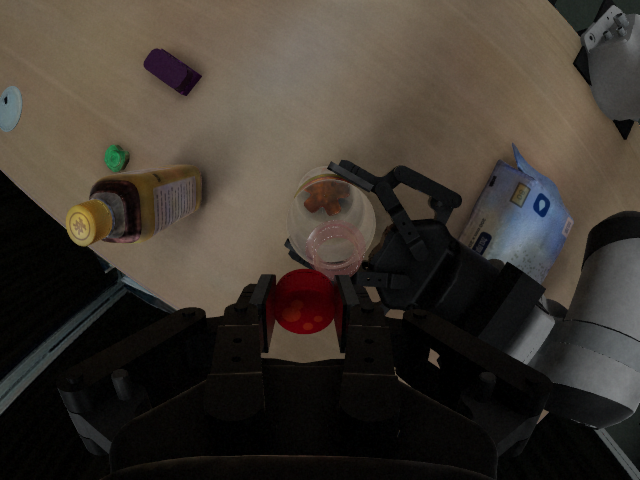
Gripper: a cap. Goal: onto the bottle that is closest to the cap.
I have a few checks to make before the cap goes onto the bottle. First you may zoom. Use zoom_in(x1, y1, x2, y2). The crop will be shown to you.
zoom_in(240, 220, 400, 380)
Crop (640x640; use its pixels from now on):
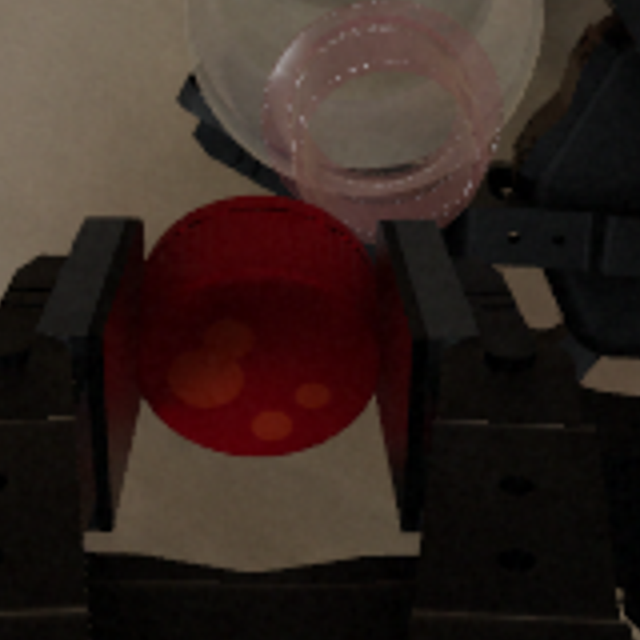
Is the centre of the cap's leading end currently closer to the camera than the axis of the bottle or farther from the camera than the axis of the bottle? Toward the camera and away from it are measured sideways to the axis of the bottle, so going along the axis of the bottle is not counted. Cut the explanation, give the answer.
Farther
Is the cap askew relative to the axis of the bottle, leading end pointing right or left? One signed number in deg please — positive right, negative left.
0.0
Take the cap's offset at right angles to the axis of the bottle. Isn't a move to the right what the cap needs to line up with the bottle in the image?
Yes
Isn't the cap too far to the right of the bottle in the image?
No
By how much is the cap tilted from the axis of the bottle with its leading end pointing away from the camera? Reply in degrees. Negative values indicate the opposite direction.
-11.8
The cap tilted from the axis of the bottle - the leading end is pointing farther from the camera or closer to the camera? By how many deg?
Closer, 11.8°
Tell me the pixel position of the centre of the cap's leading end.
(258, 292)
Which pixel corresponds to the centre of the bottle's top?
(389, 155)
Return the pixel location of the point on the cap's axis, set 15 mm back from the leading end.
(259, 370)
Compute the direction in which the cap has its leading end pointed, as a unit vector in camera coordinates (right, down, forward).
[-0.04, -0.47, 0.88]
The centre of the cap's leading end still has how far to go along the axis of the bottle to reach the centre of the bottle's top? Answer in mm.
7 mm
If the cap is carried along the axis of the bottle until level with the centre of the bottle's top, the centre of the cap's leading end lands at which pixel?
(259, 270)
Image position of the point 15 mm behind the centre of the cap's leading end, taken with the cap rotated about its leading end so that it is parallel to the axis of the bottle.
(256, 348)
